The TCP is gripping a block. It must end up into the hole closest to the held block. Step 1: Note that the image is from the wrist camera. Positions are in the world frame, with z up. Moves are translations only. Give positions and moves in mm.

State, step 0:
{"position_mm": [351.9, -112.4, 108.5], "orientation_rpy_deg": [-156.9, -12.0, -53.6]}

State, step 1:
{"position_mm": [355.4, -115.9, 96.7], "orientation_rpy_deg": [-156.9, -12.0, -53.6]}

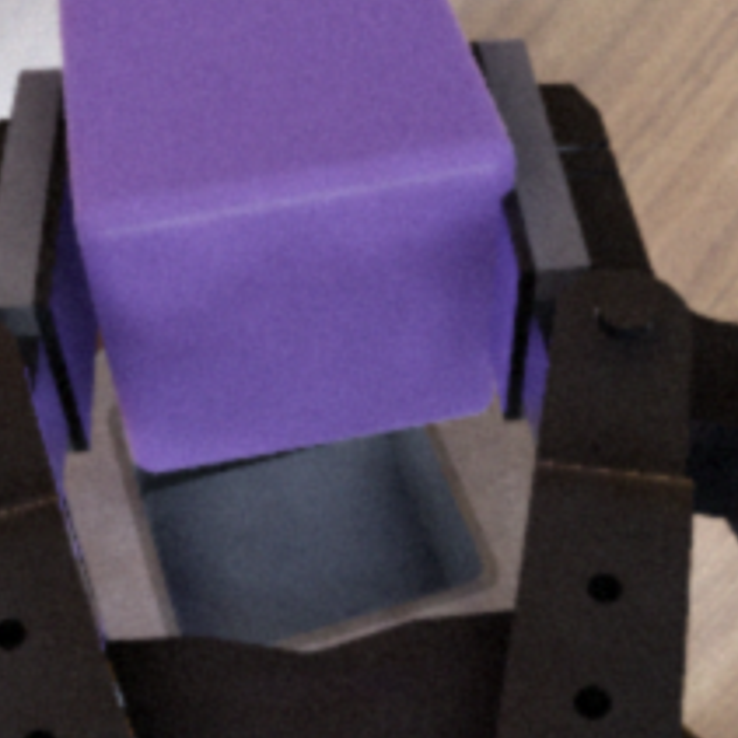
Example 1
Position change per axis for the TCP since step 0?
[3.5, -3.5, -11.8]
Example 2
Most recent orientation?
[-156.9, -12.0, -53.6]
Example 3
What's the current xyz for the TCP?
[355.4, -115.9, 96.7]
